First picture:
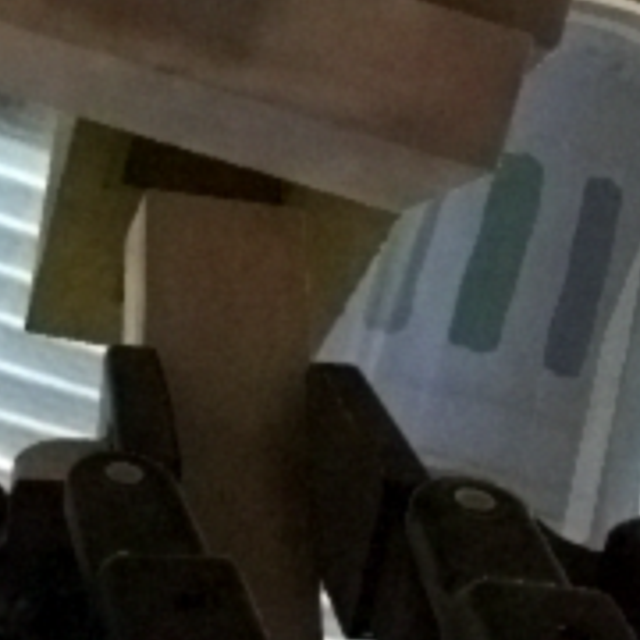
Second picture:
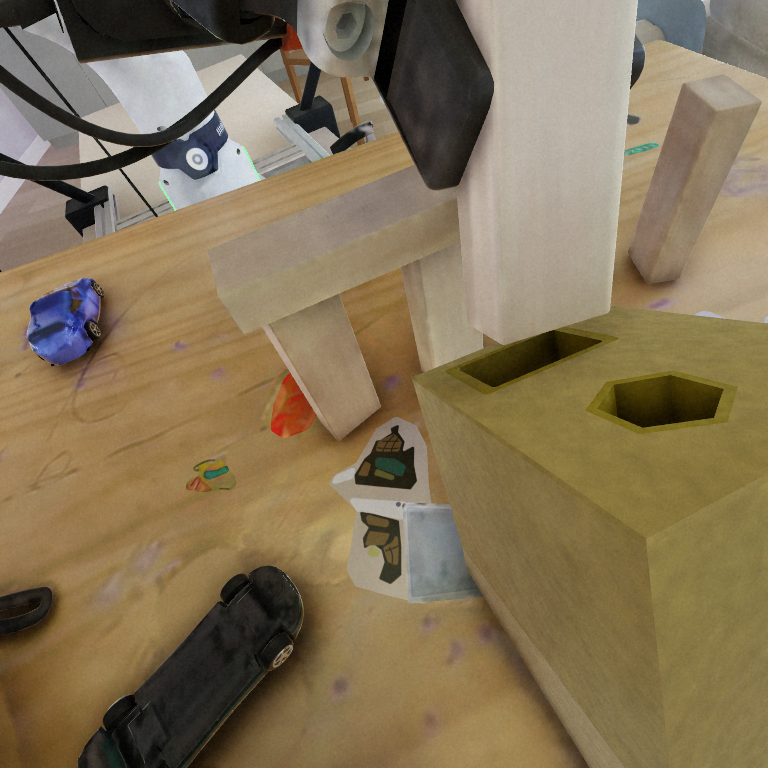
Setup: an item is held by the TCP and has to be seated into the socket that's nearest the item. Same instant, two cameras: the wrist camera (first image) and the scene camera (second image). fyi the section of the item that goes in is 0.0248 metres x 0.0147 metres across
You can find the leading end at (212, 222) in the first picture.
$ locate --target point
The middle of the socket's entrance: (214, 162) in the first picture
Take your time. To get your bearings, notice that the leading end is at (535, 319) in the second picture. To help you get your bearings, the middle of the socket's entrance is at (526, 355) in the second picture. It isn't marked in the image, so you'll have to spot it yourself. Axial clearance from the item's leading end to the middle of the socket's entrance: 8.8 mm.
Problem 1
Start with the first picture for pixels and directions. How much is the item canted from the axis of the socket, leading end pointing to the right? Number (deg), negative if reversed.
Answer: -2
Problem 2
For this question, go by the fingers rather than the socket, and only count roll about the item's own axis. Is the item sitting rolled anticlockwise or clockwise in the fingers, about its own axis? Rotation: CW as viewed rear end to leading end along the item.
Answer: Clockwise
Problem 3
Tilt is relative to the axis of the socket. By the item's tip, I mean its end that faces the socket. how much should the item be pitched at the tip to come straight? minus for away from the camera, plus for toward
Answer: -11°
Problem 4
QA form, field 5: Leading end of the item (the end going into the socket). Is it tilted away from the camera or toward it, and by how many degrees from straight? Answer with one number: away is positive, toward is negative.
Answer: -11°
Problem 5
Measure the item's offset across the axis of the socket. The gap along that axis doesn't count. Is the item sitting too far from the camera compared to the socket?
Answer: Yes
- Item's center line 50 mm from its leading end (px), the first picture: (214, 526)
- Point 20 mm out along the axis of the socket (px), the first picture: (210, 257)
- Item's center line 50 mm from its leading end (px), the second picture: (537, 12)
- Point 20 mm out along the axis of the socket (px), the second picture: (509, 268)
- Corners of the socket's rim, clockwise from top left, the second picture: (456, 368), (552, 329), (604, 340), (493, 387)
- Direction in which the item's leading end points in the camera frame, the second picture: [0.17, 0.86, 0.48]
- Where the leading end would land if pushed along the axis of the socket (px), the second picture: (542, 357)
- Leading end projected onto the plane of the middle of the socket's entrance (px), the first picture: (214, 182)
